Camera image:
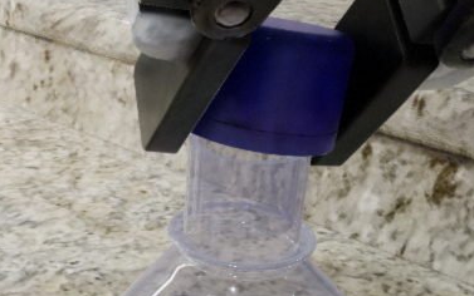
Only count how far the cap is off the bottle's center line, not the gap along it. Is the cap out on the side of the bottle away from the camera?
No
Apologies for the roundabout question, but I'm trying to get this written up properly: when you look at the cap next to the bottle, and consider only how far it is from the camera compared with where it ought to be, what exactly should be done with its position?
Move it farther from the camera
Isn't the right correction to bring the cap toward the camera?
No
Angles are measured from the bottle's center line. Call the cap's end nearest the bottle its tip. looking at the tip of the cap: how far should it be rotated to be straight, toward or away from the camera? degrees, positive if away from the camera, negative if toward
+5.4°
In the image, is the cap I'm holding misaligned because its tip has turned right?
No
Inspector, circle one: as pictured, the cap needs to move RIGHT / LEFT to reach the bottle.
Left
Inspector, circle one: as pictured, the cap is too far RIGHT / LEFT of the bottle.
Right
